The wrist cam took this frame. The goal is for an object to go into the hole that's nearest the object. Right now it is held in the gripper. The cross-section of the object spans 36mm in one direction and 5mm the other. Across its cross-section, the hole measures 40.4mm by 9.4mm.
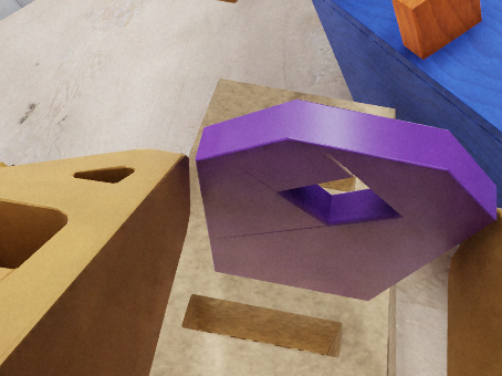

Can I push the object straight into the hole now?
Not yet. Tilt the object's back end 3° left and 14° to the far side, pivoting on its leading end. Move the object 5 mm left and 5 mm to the near side. Then slide it straight in.
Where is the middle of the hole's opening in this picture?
(263, 324)
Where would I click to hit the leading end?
(293, 276)
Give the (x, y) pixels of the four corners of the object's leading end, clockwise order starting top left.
(218, 250), (371, 280), (369, 301), (214, 271)
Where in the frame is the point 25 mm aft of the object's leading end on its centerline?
(310, 244)
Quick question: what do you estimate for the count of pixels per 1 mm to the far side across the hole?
3.7
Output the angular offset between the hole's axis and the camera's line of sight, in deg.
22
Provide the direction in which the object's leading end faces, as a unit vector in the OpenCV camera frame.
[-0.10, 0.36, 0.93]
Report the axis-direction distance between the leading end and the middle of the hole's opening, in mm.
19
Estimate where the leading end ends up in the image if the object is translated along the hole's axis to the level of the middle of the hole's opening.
(286, 309)
